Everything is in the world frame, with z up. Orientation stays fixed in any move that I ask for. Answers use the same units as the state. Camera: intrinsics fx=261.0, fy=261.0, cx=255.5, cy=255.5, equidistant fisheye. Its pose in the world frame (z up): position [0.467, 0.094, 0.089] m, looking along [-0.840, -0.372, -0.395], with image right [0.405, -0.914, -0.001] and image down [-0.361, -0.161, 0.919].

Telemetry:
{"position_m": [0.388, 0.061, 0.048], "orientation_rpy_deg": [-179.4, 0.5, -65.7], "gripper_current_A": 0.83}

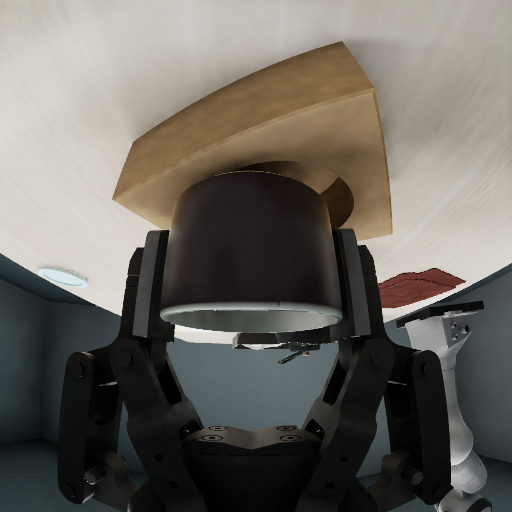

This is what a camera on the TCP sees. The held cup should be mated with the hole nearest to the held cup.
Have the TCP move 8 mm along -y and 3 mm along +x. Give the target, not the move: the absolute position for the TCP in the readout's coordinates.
[0.391, 0.053, 0.048]
